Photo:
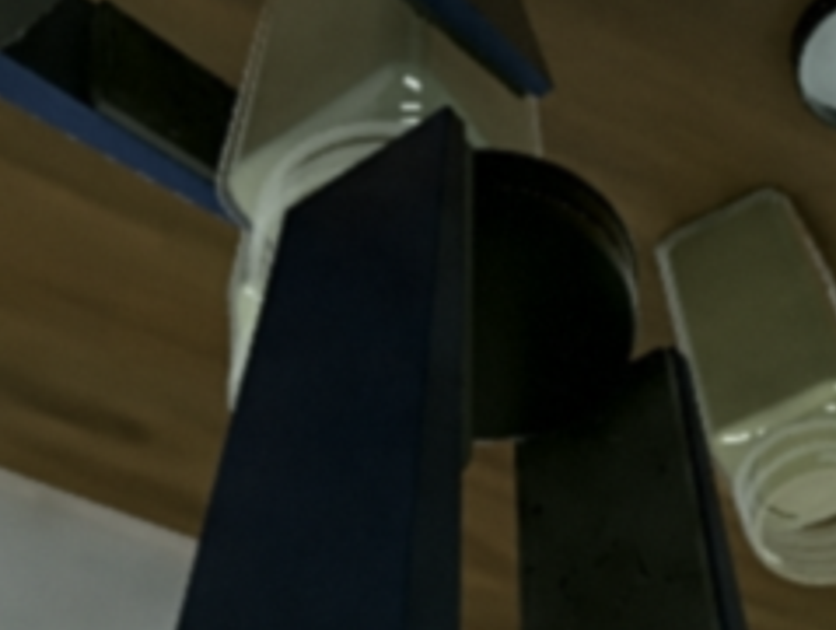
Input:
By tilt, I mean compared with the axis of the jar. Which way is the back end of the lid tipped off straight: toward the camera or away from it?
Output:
The back end is tipped away from the camera.

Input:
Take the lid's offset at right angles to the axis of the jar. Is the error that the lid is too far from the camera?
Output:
No

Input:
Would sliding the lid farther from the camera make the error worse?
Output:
No

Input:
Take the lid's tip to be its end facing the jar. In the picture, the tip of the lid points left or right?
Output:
right

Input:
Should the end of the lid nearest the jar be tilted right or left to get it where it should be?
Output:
left

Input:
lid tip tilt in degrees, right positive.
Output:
3

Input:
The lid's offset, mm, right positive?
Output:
14 mm
